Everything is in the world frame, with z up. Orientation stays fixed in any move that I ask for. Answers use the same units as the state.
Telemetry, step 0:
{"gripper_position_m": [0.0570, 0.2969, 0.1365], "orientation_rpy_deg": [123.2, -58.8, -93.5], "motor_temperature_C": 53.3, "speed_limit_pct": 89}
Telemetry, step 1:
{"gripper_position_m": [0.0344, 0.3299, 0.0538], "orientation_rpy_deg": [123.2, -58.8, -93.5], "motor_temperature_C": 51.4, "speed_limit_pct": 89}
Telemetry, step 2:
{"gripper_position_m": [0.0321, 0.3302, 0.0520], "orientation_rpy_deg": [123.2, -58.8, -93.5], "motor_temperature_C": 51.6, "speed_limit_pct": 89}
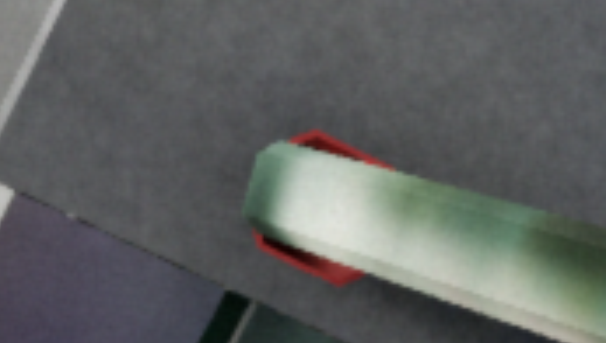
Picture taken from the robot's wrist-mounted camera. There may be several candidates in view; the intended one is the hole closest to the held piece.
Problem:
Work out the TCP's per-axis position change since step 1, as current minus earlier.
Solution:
[-0.0023, 0.0003, -0.0018]
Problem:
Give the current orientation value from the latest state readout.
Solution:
[123.2, -58.8, -93.5]
